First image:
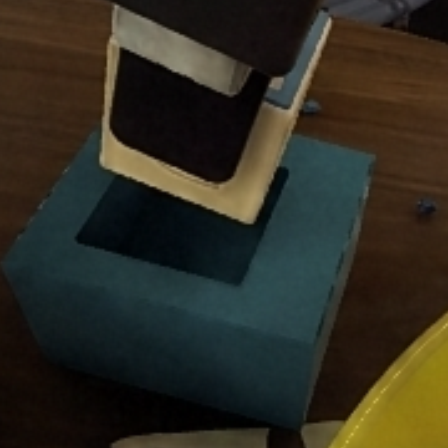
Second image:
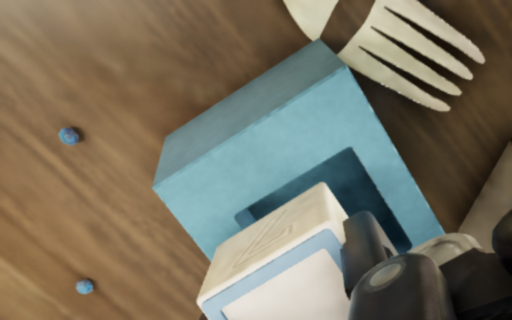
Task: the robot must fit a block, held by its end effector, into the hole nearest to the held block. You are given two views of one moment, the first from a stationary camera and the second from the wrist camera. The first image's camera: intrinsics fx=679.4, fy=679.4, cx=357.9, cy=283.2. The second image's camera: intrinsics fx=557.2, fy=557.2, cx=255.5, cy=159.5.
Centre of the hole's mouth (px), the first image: (189,203)
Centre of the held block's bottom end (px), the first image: (203,147)
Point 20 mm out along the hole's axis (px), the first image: (182,129)
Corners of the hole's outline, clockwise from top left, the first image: (144,130), (291,169), (241,287), (72,241)
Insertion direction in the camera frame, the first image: [-0.14, 0.58, 0.80]
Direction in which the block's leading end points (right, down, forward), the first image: [-0.34, 0.53, 0.78]
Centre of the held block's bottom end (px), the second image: (304,264)
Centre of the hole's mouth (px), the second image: (325,231)
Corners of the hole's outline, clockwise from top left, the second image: (232,216), (350,144), (414,247), (302,310)
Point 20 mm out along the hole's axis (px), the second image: (341,276)
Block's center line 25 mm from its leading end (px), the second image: (306,314)
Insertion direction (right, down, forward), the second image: [-0.06, -0.36, 0.93]
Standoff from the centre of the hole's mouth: 9.5 mm
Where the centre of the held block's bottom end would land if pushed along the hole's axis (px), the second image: (298,244)
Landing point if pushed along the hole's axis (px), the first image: (205,180)
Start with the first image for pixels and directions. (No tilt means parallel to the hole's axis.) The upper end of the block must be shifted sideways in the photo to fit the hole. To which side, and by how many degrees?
Left, 12°
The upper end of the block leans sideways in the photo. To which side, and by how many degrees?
Right, 12°
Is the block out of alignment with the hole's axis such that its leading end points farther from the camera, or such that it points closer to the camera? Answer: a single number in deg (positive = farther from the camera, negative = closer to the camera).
4
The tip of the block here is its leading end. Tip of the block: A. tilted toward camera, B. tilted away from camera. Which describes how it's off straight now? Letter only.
B
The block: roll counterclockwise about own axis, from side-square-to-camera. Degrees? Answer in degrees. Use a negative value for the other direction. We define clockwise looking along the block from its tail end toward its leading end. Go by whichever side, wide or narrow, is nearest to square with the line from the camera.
-9
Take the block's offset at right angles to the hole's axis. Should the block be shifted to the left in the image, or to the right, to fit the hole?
It should be shifted to the left.
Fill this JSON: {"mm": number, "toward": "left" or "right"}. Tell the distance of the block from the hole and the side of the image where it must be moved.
{"mm": 3.7, "toward": "left"}
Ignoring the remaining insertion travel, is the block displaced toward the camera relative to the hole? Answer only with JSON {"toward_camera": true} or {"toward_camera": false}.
{"toward_camera": false}
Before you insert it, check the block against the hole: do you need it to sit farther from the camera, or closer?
Closer
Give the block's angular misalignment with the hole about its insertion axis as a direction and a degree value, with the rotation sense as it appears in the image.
anticlockwise 2 deg
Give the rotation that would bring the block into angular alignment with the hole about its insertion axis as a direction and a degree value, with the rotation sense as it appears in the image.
clockwise 2 deg
